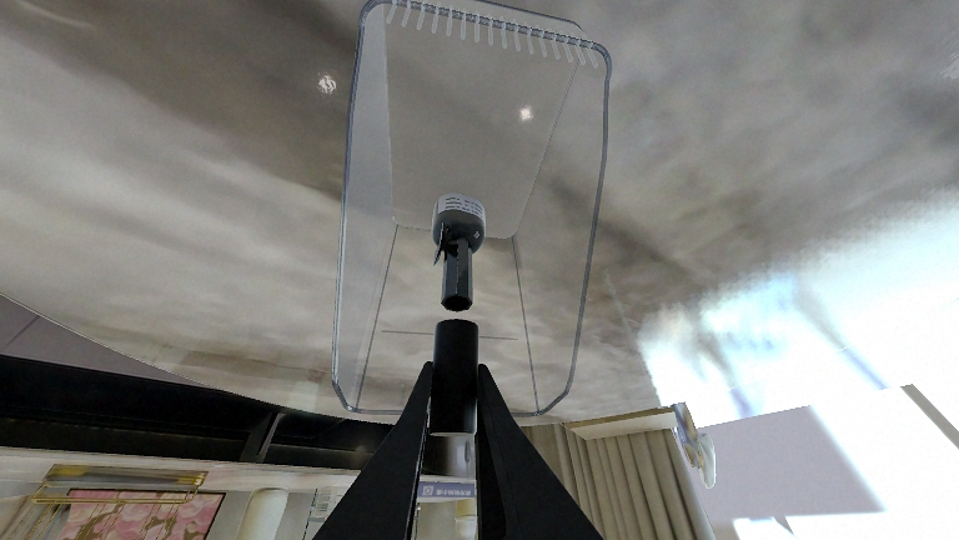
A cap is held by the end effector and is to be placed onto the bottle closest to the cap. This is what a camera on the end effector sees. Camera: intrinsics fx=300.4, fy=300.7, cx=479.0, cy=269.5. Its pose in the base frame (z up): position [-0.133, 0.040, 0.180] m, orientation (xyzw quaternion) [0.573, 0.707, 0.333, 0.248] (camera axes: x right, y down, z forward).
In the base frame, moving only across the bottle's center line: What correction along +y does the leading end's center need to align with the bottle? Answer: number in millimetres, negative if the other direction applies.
-0.2

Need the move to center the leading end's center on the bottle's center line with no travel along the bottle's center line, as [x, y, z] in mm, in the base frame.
[0.5, -0.2, 0.0]

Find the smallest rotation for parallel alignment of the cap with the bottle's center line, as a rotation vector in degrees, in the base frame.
[0, -8, 0]

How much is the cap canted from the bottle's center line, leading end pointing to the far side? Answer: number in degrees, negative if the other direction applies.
-8

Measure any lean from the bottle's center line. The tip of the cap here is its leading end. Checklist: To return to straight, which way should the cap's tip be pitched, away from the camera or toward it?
The tip should be pitched 8° away from the camera.

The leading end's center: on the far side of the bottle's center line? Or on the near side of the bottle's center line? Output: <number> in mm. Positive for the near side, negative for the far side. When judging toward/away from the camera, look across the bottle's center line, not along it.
0.4

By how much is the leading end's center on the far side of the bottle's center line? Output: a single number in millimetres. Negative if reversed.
-0.4
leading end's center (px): [457, 327]
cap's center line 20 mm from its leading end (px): [455, 371]
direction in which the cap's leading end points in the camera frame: [0.00, -0.83, 0.55]
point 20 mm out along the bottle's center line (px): [456, 339]
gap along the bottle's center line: 14.1 mm
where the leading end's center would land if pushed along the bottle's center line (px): [457, 302]
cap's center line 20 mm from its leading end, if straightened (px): [456, 369]
